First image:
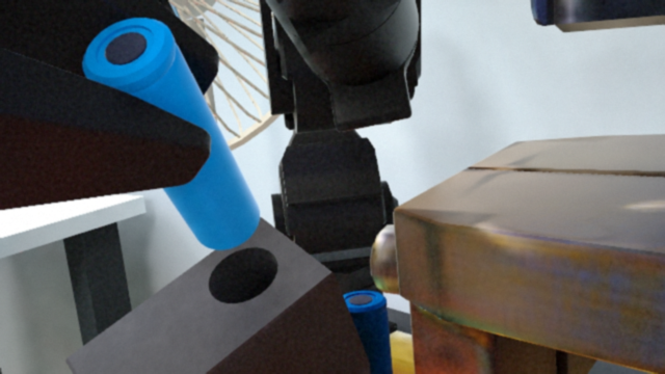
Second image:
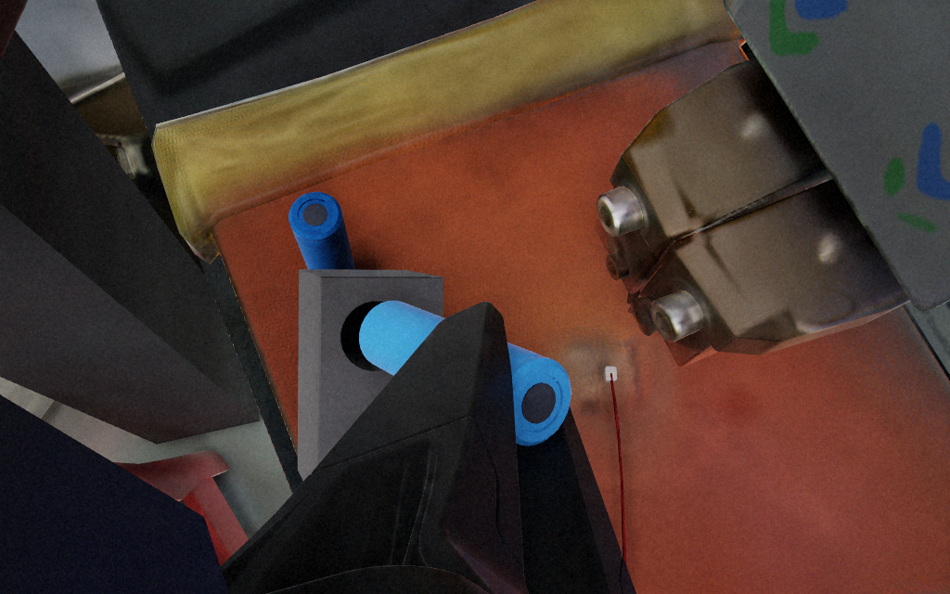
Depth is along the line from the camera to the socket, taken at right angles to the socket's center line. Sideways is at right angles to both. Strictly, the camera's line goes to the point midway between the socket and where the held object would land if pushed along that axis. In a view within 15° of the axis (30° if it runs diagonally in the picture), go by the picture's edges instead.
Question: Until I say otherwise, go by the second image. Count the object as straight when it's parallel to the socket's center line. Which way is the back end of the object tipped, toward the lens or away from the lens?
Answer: Away from the lens
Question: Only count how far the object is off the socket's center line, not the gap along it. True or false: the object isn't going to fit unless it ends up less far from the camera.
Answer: False
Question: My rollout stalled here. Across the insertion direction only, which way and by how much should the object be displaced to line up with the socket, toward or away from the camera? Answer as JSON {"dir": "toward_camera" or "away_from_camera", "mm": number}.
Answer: {"dir": "away_from_camera", "mm": 1.8}
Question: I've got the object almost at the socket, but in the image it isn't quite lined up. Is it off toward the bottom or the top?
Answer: top
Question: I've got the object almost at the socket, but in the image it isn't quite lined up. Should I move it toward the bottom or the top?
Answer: bottom
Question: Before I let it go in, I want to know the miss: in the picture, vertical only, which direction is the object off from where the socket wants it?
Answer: Up
